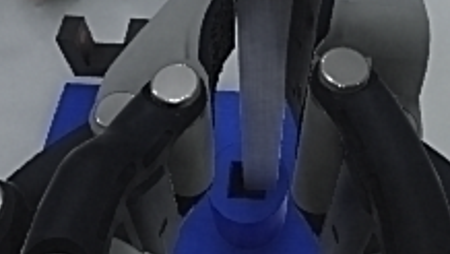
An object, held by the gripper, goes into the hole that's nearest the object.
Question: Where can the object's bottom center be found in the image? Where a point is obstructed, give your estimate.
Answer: [260, 173]
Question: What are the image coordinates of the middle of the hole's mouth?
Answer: [247, 179]
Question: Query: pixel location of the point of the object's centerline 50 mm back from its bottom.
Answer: [262, 126]
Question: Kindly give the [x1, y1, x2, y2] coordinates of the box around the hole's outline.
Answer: [228, 161, 265, 198]
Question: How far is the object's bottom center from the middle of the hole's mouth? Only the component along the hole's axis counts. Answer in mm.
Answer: 1 mm
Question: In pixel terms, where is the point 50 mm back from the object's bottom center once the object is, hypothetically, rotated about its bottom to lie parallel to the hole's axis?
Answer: [260, 122]
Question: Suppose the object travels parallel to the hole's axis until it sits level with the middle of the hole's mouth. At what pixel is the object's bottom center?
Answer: [260, 174]
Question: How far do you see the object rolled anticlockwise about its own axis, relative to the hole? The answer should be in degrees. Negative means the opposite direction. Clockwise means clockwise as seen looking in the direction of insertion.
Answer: +1
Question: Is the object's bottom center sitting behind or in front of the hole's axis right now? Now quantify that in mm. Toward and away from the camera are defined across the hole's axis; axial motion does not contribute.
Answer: behind, 2 mm
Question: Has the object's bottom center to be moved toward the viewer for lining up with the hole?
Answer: yes
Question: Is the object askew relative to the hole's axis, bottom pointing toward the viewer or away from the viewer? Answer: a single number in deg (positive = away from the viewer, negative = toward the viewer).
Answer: +2
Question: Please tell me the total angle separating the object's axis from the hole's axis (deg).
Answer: 2°
